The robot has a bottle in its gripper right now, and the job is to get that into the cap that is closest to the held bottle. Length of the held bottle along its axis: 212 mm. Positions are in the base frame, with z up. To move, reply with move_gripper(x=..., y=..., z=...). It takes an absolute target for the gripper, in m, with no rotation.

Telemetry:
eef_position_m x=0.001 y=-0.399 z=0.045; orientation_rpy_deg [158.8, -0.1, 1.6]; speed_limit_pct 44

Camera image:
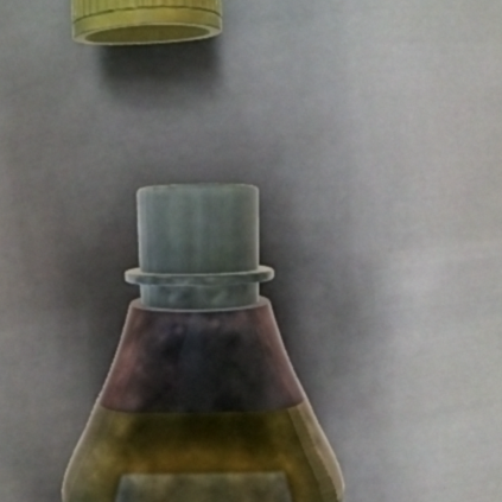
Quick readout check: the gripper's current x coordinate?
0.001
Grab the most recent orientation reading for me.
[158.8, -0.1, 1.6]
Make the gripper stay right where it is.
move_gripper(x=0.001, y=-0.399, z=0.045)
